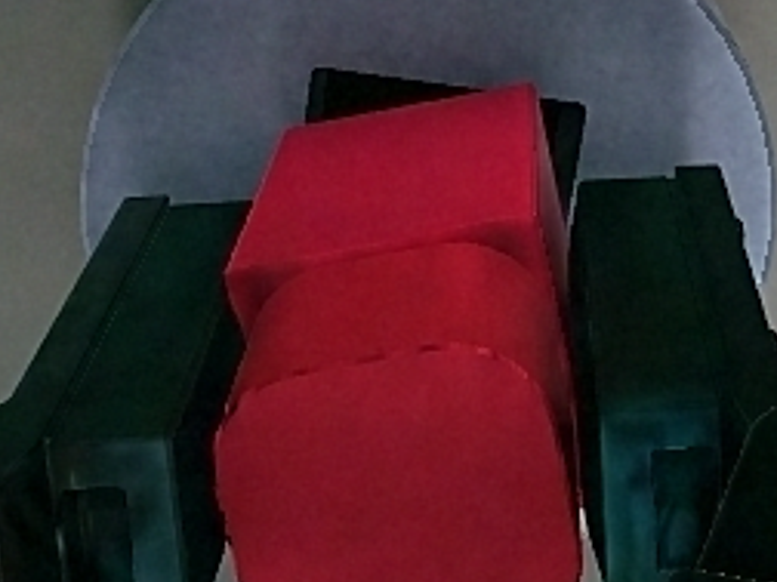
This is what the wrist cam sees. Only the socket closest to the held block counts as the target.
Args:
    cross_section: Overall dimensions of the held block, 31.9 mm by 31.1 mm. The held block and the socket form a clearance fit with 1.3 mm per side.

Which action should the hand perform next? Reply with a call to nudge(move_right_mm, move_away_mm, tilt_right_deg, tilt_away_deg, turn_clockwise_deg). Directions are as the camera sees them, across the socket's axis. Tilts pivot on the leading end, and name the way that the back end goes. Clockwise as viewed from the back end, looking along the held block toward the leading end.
nudge(-0.6, -0.2, 1, 1, 20)
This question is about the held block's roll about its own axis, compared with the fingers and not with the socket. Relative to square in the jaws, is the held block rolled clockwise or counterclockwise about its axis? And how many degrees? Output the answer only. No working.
counterclockwise, 8°
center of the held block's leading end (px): [434, 226]
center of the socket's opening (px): [430, 216]
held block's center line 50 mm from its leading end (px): [405, 459]
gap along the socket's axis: 2 mm
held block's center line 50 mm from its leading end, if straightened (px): [413, 470]
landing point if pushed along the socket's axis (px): [435, 218]
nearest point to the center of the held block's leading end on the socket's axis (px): [429, 224]
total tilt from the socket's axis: 2°
